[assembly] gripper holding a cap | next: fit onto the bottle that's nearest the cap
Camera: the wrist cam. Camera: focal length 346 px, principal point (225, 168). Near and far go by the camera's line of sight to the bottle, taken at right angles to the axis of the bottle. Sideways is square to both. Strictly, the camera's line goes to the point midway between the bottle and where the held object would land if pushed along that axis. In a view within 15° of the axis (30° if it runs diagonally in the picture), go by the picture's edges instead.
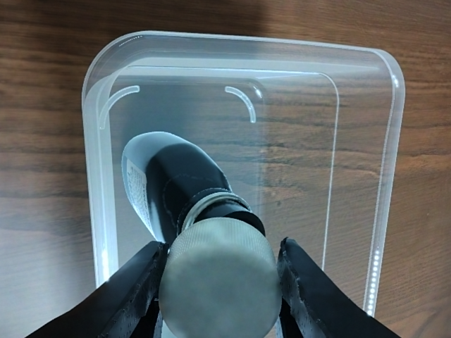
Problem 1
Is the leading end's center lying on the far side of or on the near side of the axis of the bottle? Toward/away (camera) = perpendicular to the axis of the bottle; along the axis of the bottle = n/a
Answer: near side
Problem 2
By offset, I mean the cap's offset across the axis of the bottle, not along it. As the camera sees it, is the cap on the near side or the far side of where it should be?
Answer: the near side
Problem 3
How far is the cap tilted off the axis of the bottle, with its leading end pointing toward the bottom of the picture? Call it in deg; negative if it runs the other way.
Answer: -19
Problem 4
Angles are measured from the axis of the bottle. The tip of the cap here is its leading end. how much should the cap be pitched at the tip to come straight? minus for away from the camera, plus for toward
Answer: +20°
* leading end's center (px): (221, 268)
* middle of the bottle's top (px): (236, 245)
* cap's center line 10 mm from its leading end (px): (220, 288)
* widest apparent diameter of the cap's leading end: 109 px
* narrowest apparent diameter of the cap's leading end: 98 px
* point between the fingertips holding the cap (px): (221, 257)
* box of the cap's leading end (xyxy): [166, 217, 275, 315]
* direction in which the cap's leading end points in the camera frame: [0.00, -0.23, 0.97]
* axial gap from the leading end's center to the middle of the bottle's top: 18.0 mm
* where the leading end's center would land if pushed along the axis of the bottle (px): (195, 241)
